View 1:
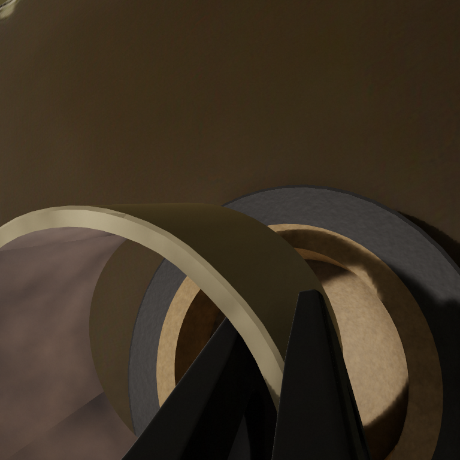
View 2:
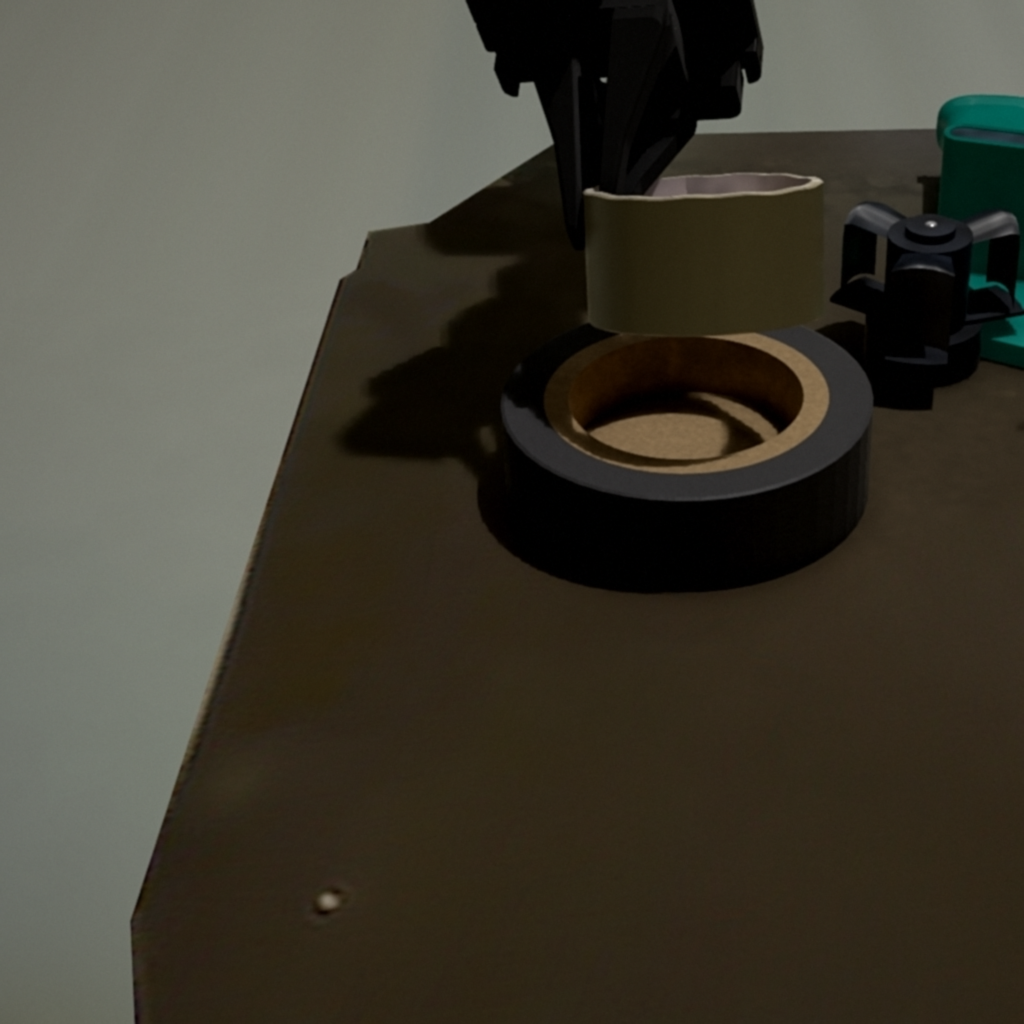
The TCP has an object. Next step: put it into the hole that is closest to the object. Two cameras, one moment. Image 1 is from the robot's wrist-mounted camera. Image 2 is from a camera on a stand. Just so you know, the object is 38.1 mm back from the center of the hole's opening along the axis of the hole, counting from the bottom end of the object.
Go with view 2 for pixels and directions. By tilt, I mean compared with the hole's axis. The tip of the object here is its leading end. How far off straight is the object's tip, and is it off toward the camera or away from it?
20.1°, toward the camera

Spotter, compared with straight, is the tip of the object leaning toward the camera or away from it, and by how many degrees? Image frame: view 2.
Toward the camera, 20.1°
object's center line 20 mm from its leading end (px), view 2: (704, 261)
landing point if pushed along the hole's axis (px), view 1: (250, 346)

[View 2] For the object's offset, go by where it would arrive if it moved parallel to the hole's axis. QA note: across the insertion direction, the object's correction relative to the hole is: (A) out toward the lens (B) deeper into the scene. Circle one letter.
B

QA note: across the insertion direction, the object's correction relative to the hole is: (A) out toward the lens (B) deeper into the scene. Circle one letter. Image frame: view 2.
B
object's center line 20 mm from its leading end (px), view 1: (158, 375)

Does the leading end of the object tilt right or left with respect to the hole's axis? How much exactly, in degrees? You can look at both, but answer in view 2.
1.2° right

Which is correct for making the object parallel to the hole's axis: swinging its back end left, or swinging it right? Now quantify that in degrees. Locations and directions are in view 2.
1.2° right
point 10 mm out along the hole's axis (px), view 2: (685, 371)
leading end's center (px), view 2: (705, 317)
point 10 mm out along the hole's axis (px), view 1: (263, 368)

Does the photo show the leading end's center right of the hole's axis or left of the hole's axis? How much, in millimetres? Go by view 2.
7.7 mm right

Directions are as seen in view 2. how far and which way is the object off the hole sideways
7.7 mm right
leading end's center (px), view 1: (194, 346)
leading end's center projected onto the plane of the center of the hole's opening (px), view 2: (706, 407)
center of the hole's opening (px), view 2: (685, 394)
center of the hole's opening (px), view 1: (274, 366)
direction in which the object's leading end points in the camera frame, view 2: [0.05, 0.97, 0.25]

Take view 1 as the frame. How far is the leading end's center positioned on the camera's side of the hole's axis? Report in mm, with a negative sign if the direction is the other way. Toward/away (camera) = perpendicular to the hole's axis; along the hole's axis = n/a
-9.0

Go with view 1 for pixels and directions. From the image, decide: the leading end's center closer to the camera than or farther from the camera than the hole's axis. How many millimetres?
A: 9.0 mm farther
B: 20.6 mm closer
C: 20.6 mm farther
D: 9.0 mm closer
A
